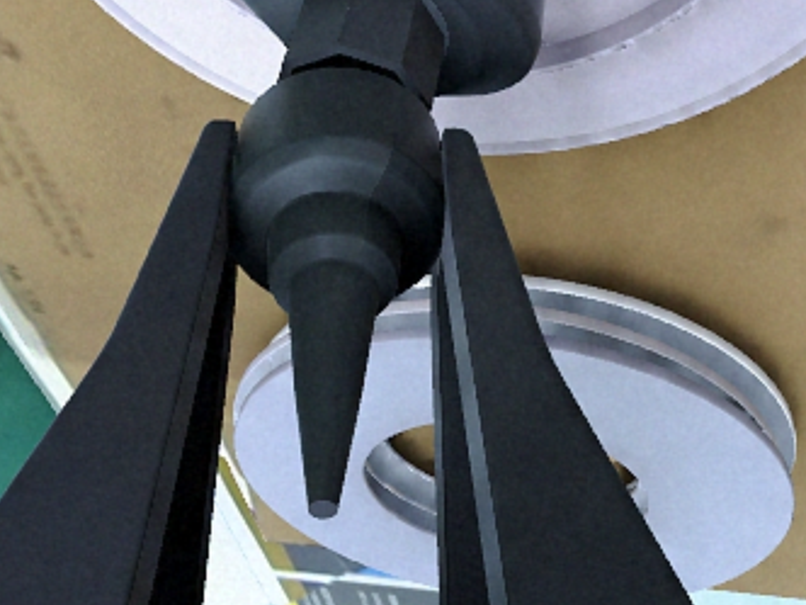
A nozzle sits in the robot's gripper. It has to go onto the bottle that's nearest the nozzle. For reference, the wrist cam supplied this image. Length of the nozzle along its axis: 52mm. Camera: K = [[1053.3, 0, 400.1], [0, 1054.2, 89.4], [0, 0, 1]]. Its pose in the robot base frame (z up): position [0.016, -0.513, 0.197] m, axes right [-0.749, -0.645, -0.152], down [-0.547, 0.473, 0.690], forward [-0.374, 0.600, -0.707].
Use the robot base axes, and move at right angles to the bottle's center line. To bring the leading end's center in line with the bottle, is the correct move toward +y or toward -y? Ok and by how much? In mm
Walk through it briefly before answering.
Move to the right ≈ -0.2 mm, along [-0.88, -0.48, 0.00]
Move further from the camera ≈ -4.4 mm, along [-0.48, 0.88, 0.00]
y: -0.2 × -0.48 + -4.4 × 0.88 = -3.8 mm
Answer: -y, 3.8 mm
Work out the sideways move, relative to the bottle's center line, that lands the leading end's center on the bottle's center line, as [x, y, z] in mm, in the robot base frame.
[2.3, -3.8, 0.0]
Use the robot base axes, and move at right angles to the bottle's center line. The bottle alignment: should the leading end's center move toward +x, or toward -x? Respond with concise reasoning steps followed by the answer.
Move to the right ≈ -0.2 mm, along [-0.88, -0.48, 0.00]
Move further from the camera ≈ -4.4 mm, along [-0.48, 0.88, 0.00]
x: -0.2 × -0.88 + -4.4 × -0.48 = 2.3 mm
Answer: +x
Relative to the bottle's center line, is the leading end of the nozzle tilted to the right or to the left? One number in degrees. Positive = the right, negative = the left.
-7
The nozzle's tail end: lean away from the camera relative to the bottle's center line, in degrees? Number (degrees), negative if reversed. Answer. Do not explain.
-14
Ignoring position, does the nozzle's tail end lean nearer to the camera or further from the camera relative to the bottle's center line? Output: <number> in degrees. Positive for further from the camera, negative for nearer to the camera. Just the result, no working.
-14
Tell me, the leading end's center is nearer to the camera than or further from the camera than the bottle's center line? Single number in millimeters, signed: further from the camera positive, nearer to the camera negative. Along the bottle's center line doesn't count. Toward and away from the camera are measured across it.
4.4
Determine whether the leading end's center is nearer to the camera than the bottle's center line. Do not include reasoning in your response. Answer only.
No
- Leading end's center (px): [339, 153]
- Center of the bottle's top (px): [349, 106]
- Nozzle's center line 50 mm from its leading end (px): [324, 490]
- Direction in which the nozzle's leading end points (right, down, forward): [-0.02, -0.54, 0.84]
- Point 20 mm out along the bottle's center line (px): [317, 229]
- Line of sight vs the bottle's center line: 46 degrees
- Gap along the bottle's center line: 4.2 mm
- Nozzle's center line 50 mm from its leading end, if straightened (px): [236, 544]
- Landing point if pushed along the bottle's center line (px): [345, 129]
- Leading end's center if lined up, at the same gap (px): [343, 130]
